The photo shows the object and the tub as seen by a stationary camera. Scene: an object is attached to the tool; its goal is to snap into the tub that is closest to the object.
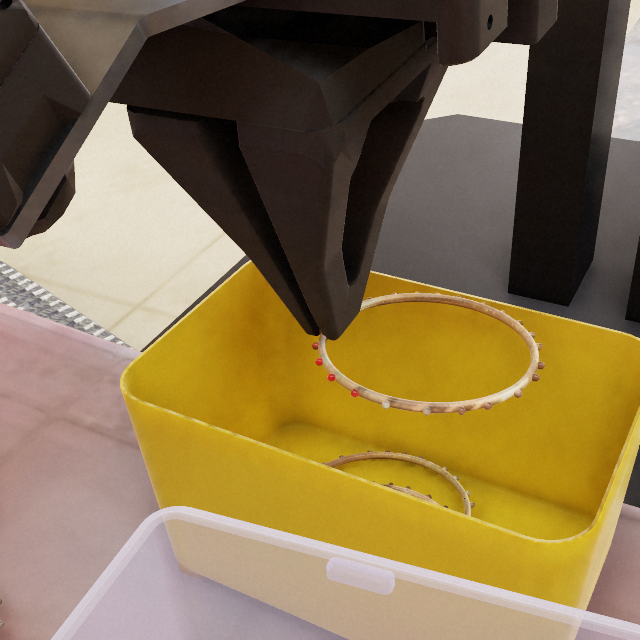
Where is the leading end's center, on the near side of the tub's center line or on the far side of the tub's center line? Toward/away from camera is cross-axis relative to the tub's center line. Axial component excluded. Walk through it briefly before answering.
Leading end at (427, 351), tub at (389, 368)
Gap along the axis ≈ 8.6 mm
Pushed straight in, it lands at (426, 378)
Its miss has a component of 9.4 px to the near side
Scale that way ≈ 2.35 px/mm
Offset = 9.4 / 2.35 = 4.0 mm
Final answer: Near side
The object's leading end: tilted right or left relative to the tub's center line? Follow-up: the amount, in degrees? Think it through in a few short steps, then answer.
Leading end at (427, 351)
10 mm back along its center line: (429, 317)
If it were straight, that would be at (428, 318)
The difference has a component of 1.5 px right
At about 4.08 px/mm, that's 1.5 / 4.08 = 0.4 mm
Its top leans asin(0.4 / 10) = 2° that way, so its leading end points left
Final answer: 2° left
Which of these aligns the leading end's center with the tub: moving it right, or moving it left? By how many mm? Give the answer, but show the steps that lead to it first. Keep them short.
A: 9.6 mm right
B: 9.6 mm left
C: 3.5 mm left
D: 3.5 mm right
Leading end at (427, 351), tub at (389, 368)
Gap along the axis ≈ 8.6 mm
Pushed straight in, it lands at (426, 378)
Its miss has a component of 37.0 px right
Scale that way ≈ 3.87 px/mm
Offset = 37.0 / 3.87 = 9.6 mm
Final answer: B
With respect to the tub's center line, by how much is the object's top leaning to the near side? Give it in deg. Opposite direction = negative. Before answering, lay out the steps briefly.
If it were straight, the object would be seen about 54° from end-on
It's seen about 59° from end-on
Its top leans 59 - 54 = 5° to the far side, so its leading end points to the near side
Final answer: -5
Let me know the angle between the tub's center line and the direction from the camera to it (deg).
53
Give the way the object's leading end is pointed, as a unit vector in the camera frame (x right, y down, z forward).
[0.00, 0.87, 0.49]
